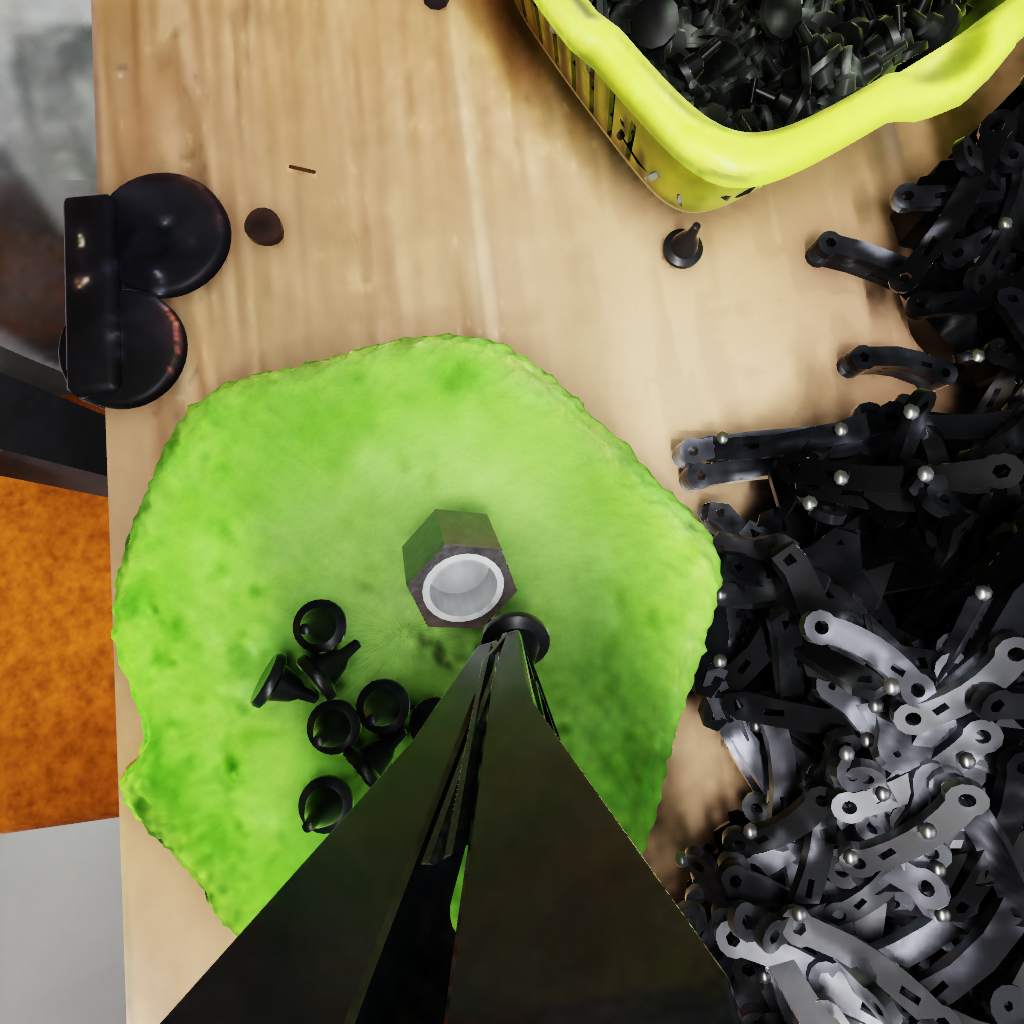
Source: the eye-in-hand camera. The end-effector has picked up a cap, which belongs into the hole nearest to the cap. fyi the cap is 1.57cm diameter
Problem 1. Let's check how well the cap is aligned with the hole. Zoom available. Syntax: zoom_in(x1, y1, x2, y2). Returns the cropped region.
zoom_in(390, 490, 610, 710)
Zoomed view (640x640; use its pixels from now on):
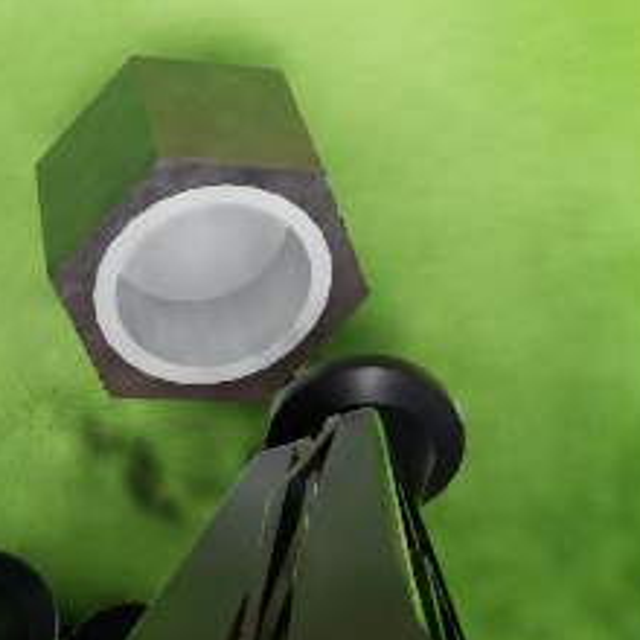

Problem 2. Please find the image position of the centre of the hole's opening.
(214, 287)

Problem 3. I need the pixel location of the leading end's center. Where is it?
(364, 424)

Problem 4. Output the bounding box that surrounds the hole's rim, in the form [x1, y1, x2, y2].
[114, 202, 312, 367]

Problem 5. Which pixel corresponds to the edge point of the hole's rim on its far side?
(240, 361)

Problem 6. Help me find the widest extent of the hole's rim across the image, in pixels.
201 px

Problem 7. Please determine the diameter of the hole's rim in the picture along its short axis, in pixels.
161 px

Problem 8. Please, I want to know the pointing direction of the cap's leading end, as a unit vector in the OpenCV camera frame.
[-0.05, -0.47, 0.88]

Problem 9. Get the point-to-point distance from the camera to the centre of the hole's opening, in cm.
14.1 cm

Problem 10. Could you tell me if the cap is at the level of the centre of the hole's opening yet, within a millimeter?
No

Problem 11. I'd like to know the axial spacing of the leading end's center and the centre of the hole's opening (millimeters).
17.2 mm

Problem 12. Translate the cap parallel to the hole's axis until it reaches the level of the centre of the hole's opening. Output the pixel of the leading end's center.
(318, 299)

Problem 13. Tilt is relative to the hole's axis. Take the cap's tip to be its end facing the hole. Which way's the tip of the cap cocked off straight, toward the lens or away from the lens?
Away

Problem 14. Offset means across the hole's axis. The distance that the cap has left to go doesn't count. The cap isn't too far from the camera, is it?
Yes, it is.

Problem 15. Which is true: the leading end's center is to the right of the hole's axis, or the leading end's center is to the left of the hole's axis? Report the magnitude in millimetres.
Right, 8.4 mm

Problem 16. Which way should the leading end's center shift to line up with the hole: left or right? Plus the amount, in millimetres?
Left, 8.4 mm

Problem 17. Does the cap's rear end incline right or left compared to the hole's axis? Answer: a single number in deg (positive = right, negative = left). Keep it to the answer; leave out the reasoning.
-10.5
